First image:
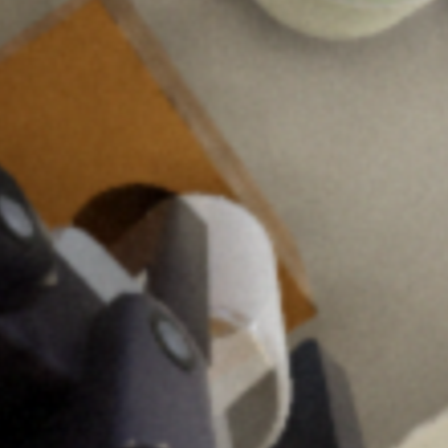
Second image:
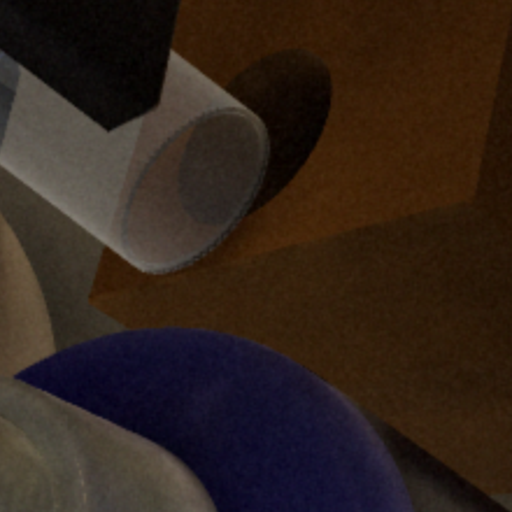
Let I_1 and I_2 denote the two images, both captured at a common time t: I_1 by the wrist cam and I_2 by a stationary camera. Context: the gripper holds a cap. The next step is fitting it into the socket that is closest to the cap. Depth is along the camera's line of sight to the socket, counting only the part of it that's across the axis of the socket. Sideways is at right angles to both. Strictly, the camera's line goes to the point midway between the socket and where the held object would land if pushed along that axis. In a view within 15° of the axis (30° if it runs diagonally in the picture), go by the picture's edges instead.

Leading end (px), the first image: (199, 267)
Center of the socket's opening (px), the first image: (138, 261)
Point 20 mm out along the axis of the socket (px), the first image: (133, 323)
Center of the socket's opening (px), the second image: (253, 135)
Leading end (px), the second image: (194, 189)
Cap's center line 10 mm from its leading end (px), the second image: (136, 145)
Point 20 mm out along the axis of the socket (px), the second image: (134, 44)
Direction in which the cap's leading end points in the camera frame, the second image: [0.55, 0.50, 0.67]
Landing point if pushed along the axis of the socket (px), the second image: (207, 198)
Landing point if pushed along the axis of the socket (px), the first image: (199, 261)
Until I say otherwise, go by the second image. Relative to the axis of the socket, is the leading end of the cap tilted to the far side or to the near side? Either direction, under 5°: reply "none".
none
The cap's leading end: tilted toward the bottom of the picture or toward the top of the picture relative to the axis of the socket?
Down
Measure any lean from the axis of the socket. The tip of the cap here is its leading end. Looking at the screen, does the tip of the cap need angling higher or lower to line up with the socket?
Higher
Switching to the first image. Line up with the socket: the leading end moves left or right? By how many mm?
9.4 mm left
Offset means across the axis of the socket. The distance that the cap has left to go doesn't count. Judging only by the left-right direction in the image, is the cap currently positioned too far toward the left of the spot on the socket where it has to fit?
No
